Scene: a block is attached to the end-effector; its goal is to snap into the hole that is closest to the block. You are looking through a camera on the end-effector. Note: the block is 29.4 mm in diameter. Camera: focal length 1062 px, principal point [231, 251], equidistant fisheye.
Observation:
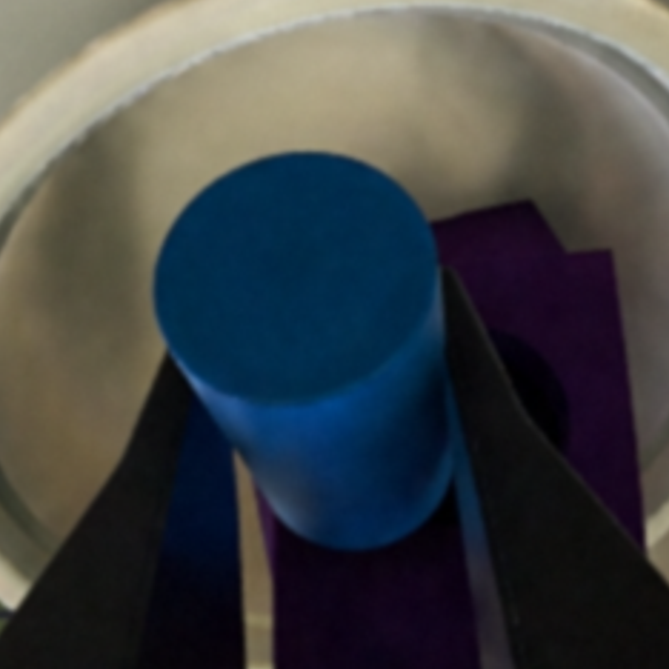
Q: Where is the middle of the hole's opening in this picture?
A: [467, 424]

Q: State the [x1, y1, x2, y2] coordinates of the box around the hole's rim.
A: [364, 326, 569, 526]

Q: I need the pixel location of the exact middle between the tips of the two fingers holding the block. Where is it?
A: [332, 318]

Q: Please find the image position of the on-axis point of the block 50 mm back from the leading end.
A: [305, 308]

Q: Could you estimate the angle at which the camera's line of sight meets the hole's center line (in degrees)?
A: 14°

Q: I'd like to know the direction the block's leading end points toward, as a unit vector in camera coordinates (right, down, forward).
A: [0.21, 0.49, 0.84]

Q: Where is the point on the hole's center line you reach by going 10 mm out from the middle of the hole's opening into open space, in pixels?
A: [469, 408]

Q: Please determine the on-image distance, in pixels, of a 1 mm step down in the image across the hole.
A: 6.3

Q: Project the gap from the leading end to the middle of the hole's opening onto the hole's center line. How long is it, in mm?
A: Hard to tell when looking along the axis: probably 0 to 8 mm. A look from the side would settle it.

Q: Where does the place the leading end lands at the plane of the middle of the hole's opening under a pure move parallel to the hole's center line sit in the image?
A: [357, 460]

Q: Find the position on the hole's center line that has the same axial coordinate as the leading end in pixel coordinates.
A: [468, 419]

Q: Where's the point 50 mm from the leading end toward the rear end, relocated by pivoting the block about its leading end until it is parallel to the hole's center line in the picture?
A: [320, 358]

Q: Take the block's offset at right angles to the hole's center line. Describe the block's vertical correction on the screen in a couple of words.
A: Move it up

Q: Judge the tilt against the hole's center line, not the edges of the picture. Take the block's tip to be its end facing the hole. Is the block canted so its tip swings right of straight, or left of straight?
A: Right

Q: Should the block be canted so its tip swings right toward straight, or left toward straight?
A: Left

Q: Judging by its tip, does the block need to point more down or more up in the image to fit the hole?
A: up

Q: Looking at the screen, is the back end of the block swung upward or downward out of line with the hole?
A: upward
